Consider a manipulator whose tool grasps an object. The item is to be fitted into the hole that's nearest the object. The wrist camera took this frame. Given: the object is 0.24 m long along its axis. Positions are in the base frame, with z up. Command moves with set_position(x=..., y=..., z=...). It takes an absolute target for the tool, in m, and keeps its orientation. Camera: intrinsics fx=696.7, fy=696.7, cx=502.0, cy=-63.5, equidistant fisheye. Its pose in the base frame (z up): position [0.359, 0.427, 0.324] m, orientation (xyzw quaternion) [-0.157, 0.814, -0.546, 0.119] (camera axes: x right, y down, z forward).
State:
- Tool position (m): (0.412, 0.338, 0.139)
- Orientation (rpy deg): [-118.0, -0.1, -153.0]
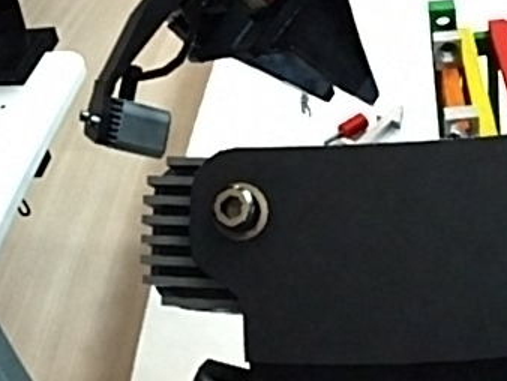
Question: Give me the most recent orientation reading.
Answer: [-118.0, -0.1, -153.0]
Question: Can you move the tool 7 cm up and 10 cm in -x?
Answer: set_position(x=0.312, y=0.338, z=0.209)
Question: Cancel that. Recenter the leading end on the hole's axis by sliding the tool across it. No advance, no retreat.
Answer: set_position(x=0.409, y=0.336, z=0.134)
